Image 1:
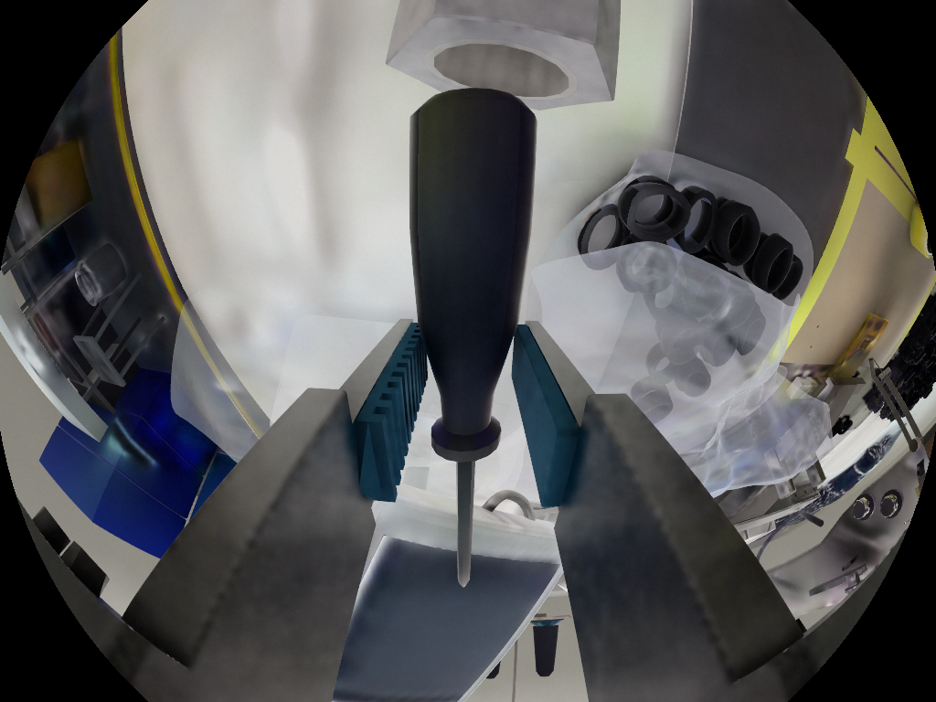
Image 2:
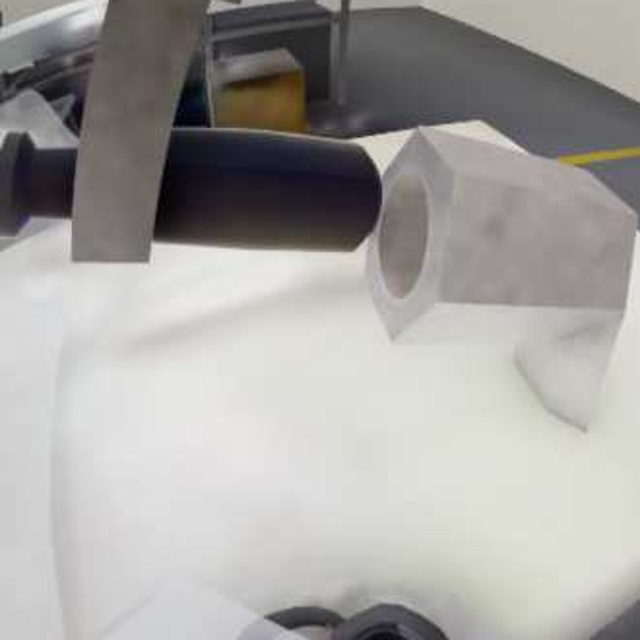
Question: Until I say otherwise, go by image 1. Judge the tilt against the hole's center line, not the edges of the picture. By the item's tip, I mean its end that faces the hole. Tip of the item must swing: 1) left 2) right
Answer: 2
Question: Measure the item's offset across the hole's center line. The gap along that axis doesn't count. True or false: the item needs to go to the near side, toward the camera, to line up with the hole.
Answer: False
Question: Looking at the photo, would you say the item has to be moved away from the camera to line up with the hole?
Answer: Yes
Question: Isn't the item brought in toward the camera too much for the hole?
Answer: Yes
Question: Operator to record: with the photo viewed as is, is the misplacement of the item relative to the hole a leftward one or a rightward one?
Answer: Leftward
